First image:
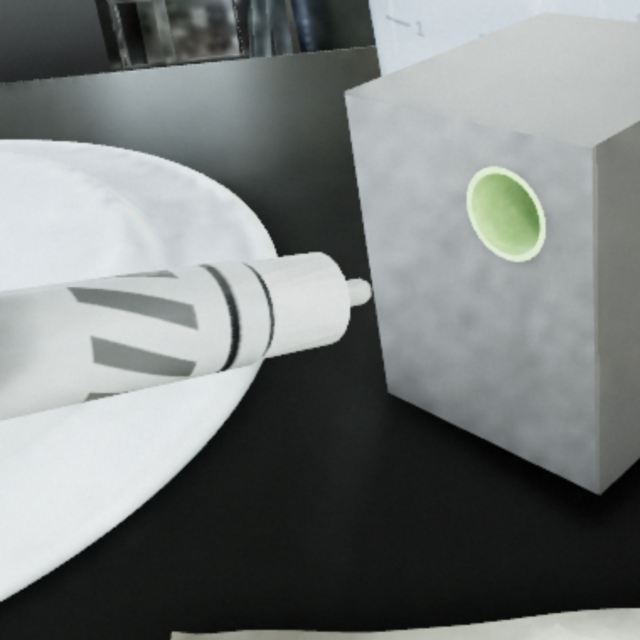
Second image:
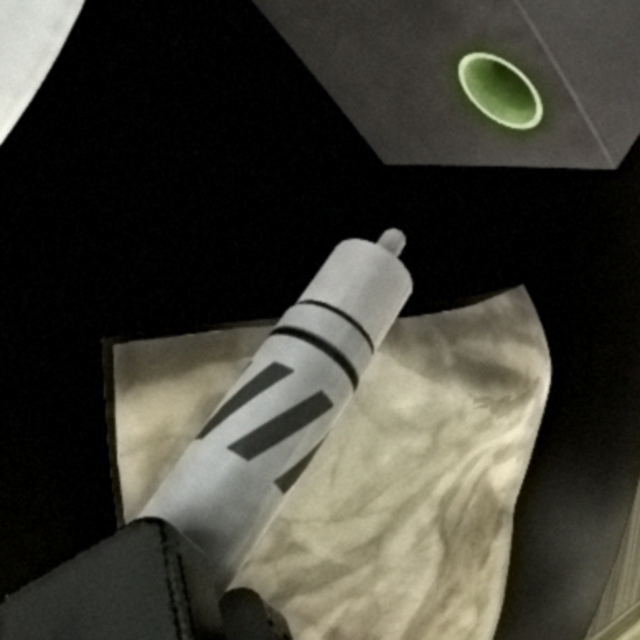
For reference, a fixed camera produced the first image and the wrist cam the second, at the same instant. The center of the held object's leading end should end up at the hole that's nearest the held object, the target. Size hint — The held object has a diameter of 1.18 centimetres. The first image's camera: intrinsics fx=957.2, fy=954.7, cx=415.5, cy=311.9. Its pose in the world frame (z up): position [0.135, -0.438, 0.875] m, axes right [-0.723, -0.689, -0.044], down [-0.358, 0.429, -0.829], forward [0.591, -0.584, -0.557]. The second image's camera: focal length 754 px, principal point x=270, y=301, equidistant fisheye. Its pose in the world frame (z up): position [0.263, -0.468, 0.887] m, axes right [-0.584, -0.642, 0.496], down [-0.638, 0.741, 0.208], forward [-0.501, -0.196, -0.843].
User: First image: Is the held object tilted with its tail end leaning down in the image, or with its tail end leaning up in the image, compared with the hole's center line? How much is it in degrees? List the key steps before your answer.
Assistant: Leading end at x=368, y=290
30 mm back along its center line: x=144, y=330
If it were straight, that would be at x=162, y=408
The difference has a component of 76.3 px up in the image
At about 9.67 px/mm, that's 76.3 / 9.67 = 7.9 mm
Its tail end leans asin(7.9 / 30) = 15° that way, so its leading end points down in the image
=> up, 15 degrees
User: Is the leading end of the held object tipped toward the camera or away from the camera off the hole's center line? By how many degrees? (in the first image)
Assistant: away, 7 degrees
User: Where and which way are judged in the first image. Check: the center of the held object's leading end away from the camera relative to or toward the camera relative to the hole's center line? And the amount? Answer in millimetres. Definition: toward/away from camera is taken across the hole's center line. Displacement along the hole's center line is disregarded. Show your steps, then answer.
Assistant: The first image: leading end at x=368, y=290, hole at x=504, y=215
The second image: leading end at x=398, y=232, hole at x=499, y=91
Let g be the gap along the axis, d the offset away from the first image's camera, and s the offset downward in the first image
s ≈ -0.4 mm
In the first image it looks 19.0 mm out along the axis: 0.73 g + 0.69 d = 19.0
In the second image it looks 1.6 mm across the axis (right is positive): -0.99 d + 0.11 s = 1.6
Solving: g = 27.6 mm, d = -1.7 mm
=> toward, 1.7 mm
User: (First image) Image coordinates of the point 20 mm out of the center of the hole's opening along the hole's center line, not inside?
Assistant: x=406, y=272
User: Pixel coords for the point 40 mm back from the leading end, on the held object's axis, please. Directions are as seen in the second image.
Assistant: x=228, y=486
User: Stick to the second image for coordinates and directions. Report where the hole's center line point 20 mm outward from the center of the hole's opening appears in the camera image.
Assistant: x=421, y=185
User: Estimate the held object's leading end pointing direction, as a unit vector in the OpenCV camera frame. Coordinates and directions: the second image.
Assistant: [0.53, -0.71, 0.46]
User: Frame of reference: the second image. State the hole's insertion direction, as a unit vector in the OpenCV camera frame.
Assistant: [0.64, -0.74, 0.20]
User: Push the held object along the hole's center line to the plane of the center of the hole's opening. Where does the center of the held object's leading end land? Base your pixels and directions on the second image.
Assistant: x=509, y=97
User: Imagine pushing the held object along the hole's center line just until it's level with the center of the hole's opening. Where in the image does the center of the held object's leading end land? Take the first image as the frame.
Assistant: x=510, y=208
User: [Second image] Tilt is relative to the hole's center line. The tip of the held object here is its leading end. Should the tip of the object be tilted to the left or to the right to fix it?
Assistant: The tip should be tilted to the right.
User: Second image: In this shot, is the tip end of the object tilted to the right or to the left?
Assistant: It's tilted to the left.
